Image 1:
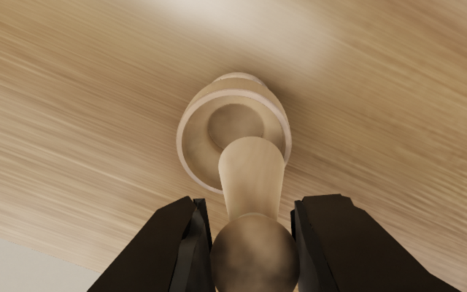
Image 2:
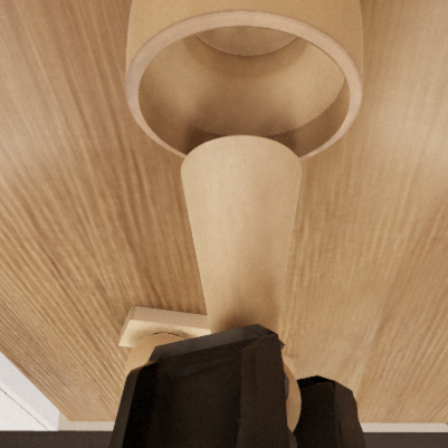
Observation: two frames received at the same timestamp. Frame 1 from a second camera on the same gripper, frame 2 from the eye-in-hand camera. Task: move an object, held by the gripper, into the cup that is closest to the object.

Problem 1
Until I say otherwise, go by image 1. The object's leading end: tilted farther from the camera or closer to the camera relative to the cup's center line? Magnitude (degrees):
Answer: farther, 2°

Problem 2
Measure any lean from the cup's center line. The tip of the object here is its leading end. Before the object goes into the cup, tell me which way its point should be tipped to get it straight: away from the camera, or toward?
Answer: Toward

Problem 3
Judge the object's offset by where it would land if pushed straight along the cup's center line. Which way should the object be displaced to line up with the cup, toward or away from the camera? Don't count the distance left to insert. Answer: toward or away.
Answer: toward

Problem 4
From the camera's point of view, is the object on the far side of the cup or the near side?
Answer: The far side
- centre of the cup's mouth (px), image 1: [233, 146]
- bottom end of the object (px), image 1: [251, 167]
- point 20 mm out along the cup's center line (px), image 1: [231, 168]
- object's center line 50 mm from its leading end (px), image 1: [254, 262]
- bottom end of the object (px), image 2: [241, 172]
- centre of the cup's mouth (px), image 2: [244, 104]
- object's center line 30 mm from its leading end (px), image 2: [243, 303]
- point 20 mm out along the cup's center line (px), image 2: [242, 189]
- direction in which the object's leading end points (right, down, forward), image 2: [-0.02, -0.92, 0.39]
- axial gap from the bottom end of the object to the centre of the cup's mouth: 11 mm
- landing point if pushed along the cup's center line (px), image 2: [242, 129]
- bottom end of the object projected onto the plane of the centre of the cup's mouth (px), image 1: [250, 155]
